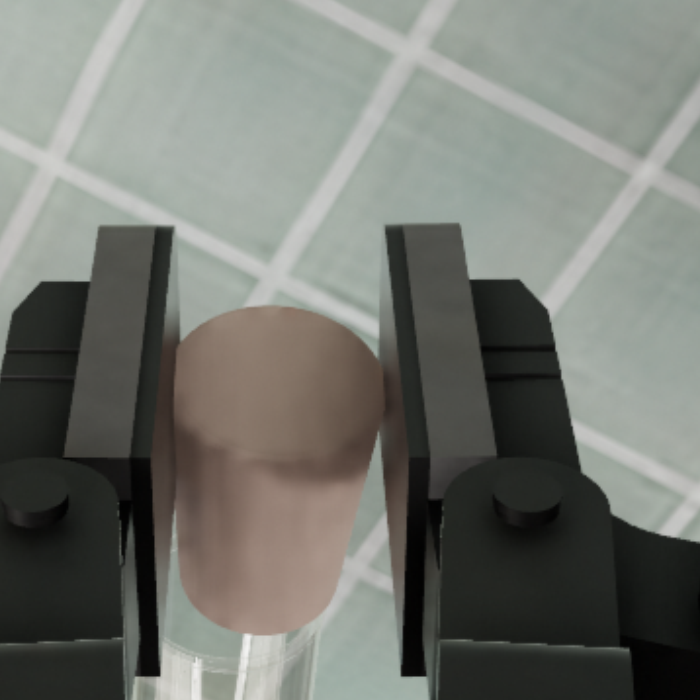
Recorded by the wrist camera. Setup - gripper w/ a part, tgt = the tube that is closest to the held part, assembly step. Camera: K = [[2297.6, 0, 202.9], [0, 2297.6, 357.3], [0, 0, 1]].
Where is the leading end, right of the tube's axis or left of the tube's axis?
right
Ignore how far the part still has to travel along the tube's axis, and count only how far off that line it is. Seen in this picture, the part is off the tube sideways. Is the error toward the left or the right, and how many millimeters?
Toward the right, 3 mm
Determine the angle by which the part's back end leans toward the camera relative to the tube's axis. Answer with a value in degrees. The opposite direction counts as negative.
7
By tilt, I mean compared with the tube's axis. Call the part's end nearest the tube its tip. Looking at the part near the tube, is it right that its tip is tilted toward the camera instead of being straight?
No
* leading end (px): (258, 575)
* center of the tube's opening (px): (227, 593)
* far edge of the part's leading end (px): (263, 514)
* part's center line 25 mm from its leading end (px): (274, 398)
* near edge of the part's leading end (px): (253, 639)
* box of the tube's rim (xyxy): [141, 533, 313, 656]
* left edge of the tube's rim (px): (141, 585)
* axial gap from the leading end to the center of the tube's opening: 2 mm
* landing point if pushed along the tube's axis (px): (256, 593)
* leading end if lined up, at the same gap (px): (228, 575)
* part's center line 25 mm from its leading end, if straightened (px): (277, 377)
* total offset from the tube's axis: 3 mm
